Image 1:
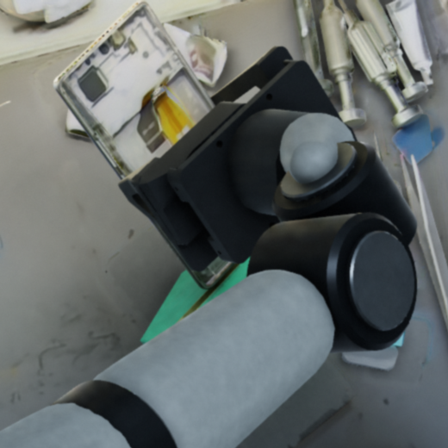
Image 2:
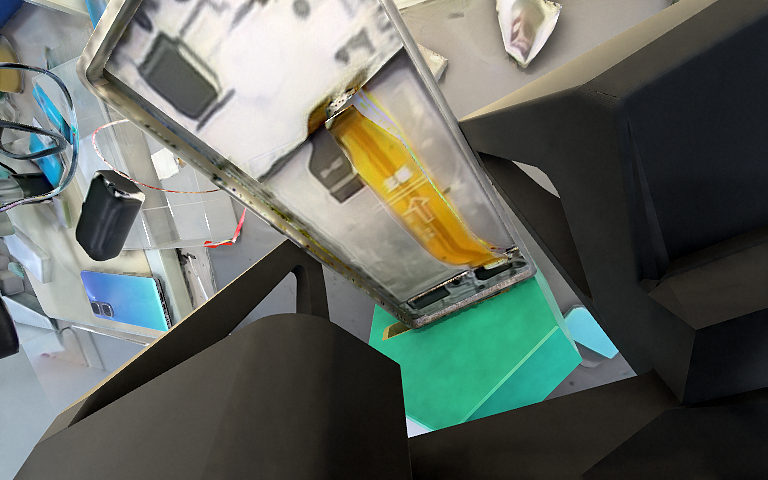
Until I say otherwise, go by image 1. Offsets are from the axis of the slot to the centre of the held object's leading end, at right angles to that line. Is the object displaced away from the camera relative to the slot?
Yes

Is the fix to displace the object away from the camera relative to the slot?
No

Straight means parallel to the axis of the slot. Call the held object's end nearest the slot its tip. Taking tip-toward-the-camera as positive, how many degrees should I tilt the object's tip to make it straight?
8 degrees

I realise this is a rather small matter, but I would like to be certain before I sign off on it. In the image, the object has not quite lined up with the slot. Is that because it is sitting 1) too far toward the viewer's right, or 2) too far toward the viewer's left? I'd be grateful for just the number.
1

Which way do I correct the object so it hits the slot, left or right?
left

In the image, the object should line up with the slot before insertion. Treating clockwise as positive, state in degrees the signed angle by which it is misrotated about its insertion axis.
-5°

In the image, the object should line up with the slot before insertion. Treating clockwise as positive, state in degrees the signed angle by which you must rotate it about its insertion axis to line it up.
+5°

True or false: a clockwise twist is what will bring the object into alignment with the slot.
True

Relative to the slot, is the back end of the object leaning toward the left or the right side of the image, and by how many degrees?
Toward the right side, 5 degrees
